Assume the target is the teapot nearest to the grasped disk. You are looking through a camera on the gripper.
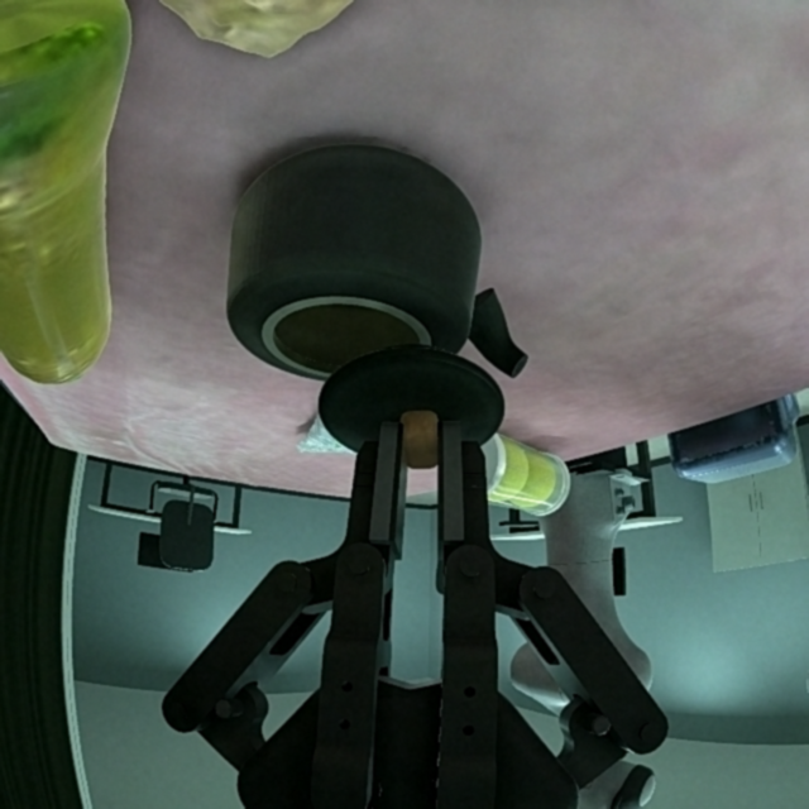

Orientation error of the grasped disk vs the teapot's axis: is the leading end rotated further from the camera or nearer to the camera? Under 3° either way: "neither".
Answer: Further
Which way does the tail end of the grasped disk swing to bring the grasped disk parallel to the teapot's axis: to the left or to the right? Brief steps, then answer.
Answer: Leading end at (411, 387)
20 mm back along its center line: (410, 437)
If it were straight, that would be at (411, 444)
The difference has a component of 1.9 px to the left
At about 3.14 px/mm, that's 1.9 / 3.14 = 0.6 mm
Its tail end leans asin(0.6 / 20) = 2° that way, so its leading end points to the right
So: Right
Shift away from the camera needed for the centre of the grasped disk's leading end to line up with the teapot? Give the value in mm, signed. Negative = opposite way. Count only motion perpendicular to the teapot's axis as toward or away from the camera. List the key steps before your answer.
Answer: Leading end at (411, 387), teapot at (345, 345)
Gap along the axis ≈ 12.7 mm
Pushed straight in, it lands at (412, 354)
Its miss has a component of 5.4 px further from the camera
Scale that way ≈ 1.34 px/mm
Offset = 5.4 / 1.34 = 4.0 mm
So: -4.0
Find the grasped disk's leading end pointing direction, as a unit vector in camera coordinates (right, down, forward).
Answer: [0.02, -0.80, 0.61]
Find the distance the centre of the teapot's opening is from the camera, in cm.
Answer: 14.5 cm
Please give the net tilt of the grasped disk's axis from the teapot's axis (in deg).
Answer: 17°
